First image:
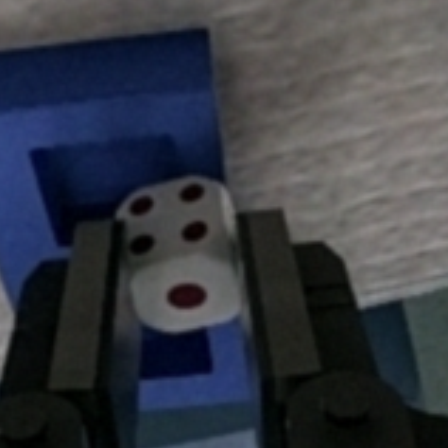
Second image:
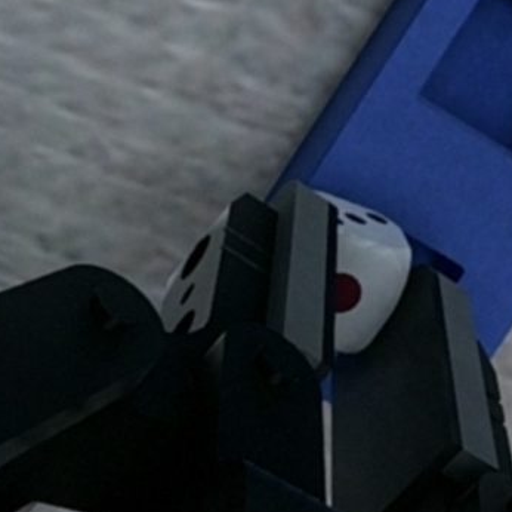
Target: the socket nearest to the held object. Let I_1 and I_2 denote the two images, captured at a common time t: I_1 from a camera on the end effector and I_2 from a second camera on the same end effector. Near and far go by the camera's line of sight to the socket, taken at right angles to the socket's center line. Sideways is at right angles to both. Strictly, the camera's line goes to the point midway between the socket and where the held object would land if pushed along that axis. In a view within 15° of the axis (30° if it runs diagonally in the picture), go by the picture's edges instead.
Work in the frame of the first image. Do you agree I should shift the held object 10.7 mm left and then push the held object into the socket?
Not yet. Turn the held object 10° clockwise, as seen from its rear end. Then make that move, and slide it straight in.
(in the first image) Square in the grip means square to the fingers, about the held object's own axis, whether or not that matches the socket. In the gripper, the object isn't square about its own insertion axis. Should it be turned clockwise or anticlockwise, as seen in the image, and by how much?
clockwise, 13°
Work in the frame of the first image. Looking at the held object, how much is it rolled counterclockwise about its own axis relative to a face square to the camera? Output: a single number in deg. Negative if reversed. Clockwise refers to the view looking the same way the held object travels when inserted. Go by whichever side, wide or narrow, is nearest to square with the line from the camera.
15
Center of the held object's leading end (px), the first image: (181, 216)
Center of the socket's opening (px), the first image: (111, 194)
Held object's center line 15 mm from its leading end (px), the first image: (186, 290)
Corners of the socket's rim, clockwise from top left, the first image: (26, 149), (173, 133), (190, 235), (57, 248)
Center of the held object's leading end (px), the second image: (326, 249)
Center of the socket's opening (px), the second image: (368, 294)
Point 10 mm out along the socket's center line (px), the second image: (380, 322)
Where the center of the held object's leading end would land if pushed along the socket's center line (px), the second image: (324, 242)
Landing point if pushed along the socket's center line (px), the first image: (181, 203)
